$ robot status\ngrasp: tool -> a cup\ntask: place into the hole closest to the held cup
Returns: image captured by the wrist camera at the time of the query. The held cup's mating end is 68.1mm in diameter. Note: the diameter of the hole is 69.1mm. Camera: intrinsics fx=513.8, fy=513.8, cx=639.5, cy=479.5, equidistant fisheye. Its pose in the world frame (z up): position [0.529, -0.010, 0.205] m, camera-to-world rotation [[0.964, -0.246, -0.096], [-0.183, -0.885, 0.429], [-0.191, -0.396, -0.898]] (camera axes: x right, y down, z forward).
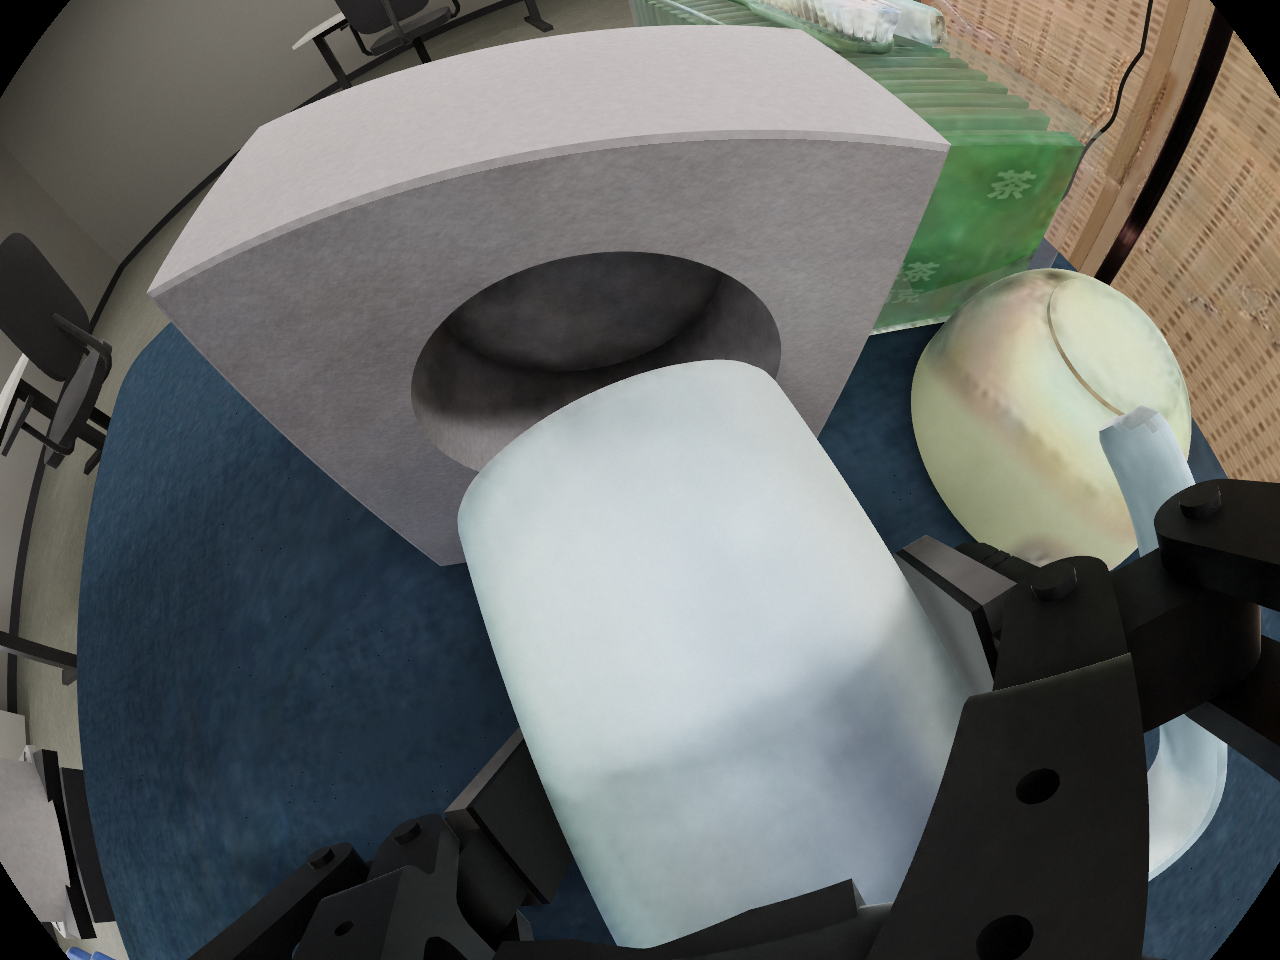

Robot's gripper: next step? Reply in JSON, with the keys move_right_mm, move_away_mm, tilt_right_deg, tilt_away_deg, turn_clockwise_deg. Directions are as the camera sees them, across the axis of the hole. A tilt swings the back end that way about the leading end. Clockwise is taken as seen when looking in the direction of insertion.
{"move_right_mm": -1.1, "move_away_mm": -5.1, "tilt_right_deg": -14, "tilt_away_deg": -9, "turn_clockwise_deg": 0}

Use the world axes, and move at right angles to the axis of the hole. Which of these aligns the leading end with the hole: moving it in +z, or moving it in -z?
+z

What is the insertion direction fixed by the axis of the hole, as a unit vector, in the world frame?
[0.01, 1.00, 0.00]

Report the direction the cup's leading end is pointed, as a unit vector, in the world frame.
[-0.22, 0.96, 0.18]

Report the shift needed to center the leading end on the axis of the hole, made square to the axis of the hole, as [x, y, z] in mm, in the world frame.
[-0.3, 0.0, 5.2]
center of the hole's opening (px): (601, 400)
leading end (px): (616, 456)
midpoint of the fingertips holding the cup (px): (739, 682)
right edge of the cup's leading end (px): (759, 395)
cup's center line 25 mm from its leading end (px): (675, 579)
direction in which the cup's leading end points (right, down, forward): [-0.42, -0.87, 0.27]
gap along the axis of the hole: 9.6 mm
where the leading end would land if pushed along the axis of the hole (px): (609, 413)
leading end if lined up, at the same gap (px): (608, 444)
